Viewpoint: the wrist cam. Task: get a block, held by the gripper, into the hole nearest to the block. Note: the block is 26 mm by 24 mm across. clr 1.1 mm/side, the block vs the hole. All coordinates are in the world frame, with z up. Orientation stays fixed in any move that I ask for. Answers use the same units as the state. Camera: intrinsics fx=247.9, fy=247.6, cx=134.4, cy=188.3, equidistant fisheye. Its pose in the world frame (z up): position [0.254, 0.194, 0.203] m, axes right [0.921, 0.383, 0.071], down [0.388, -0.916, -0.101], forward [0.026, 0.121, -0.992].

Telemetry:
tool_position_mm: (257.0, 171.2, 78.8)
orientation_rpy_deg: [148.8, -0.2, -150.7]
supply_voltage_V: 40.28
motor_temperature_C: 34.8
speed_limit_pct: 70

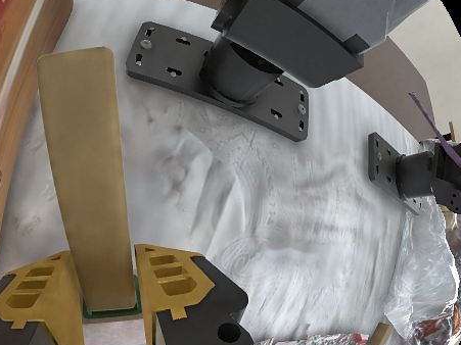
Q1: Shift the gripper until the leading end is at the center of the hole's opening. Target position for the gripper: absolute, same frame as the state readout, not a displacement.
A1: (257.7, 169.0, 72.8)
